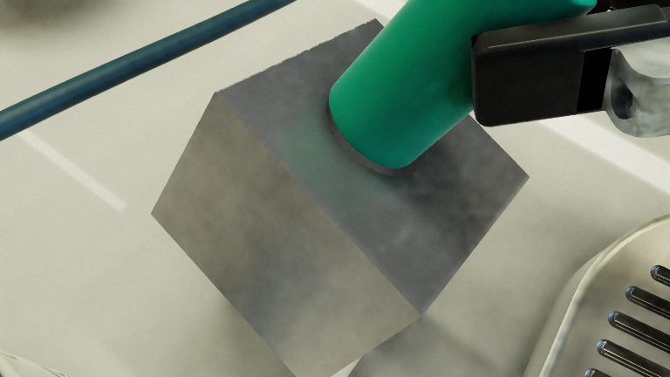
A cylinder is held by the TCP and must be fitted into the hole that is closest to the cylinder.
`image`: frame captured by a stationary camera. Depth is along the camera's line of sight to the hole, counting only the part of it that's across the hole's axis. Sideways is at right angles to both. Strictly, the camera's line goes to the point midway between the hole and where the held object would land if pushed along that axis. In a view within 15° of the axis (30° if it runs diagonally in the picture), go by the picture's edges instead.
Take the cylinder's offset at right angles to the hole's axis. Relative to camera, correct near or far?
Far
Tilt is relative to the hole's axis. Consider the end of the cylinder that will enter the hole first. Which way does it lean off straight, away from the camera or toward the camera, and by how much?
Toward the camera, 2.5°
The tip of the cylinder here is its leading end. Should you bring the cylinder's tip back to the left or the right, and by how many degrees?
The right, 3.8°
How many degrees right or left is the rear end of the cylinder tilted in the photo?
3.8° right.
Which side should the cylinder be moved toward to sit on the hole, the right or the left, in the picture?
right
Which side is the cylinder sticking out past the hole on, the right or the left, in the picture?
left
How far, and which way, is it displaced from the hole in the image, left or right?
2 mm left
